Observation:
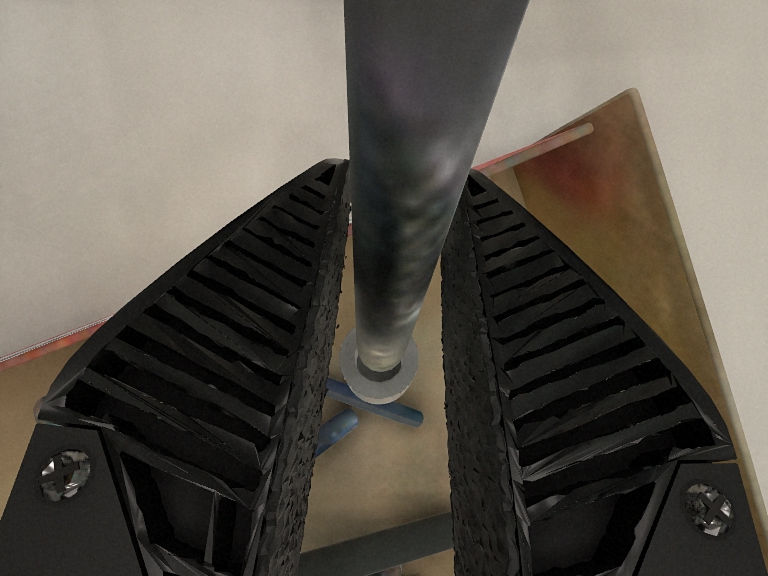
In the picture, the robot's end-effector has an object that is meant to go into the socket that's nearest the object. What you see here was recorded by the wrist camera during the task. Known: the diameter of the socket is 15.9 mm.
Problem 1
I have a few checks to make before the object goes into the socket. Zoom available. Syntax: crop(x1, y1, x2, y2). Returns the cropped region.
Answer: crop(290, 280, 450, 440)
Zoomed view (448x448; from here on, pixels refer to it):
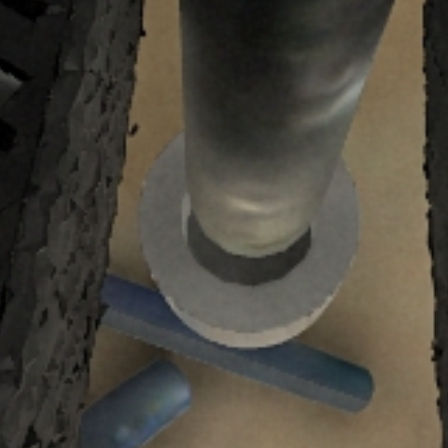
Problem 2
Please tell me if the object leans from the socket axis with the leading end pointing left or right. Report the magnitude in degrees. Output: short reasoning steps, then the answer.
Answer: Leading end at [253, 198]
50 mm back along its center line: [282, 4]
If it were straight, that would be at [257, 65]
The difference has a component of 25.6 px right
At about 14.5 px/mm, that's 25.6 / 14.5 = 1.8 mm
Its rear end leans asin(1.8 / 50) = 2° that way, so its leading end points left
Final answer: left, 2 deg
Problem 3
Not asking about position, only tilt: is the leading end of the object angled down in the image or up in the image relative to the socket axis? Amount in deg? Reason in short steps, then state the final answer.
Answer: Leading end at [253, 198]
50 mm back along its center line: [282, 4]
If it were straight, that would be at [257, 65]
The difference has a component of 62.1 px up in the image
At about 13.79 px/mm, that's 62.1 / 13.79 = 4.5 mm
Its rear end leans asin(4.5 / 50) = 5° that way, so its leading end points down in the image
Final answer: down, 5 deg
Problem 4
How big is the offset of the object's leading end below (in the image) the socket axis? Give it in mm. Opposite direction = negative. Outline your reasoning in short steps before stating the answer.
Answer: Leading end at [253, 198], socket at [249, 216]
Gap along the axis ≈ 9.7 mm
Pushed straight in, it lands at [253, 213]
Its miss has a component of 3.1 px up in the image
Scale that way ≈ 8.66 px/mm
Offset = 3.1 / 8.66 = 0.4 mm
Final answer: -0.4
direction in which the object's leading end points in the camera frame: [-0.05, 0.40, 0.91]
